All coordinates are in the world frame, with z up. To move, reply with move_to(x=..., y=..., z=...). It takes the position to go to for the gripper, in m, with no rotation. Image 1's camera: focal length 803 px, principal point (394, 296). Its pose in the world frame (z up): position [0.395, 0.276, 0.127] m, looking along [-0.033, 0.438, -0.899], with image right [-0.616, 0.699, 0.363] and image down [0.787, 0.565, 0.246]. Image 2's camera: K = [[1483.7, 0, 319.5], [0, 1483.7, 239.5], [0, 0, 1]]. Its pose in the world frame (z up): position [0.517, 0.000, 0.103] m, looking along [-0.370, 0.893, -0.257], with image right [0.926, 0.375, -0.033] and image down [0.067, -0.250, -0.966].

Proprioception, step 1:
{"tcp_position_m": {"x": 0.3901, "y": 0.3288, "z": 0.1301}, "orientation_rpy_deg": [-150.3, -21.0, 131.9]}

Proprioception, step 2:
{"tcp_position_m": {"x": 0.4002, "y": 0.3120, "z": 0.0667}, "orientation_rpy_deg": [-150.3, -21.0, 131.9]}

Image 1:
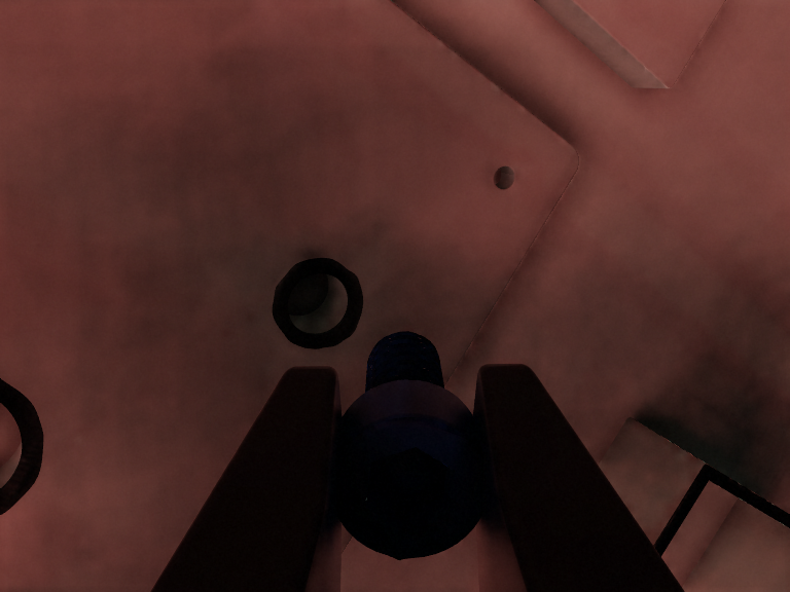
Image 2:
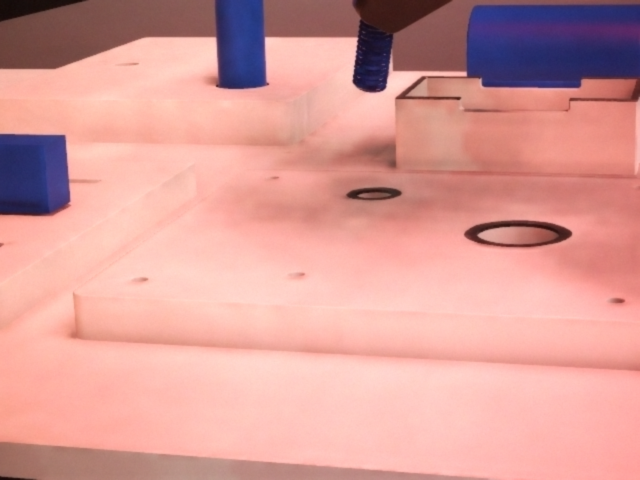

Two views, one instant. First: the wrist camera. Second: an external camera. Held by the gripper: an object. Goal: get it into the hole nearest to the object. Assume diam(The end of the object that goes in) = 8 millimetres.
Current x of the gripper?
0.4002

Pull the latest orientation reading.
[-150.3, -21.0, 131.9]

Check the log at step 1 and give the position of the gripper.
{"x": 0.3901, "y": 0.3288, "z": 0.1301}
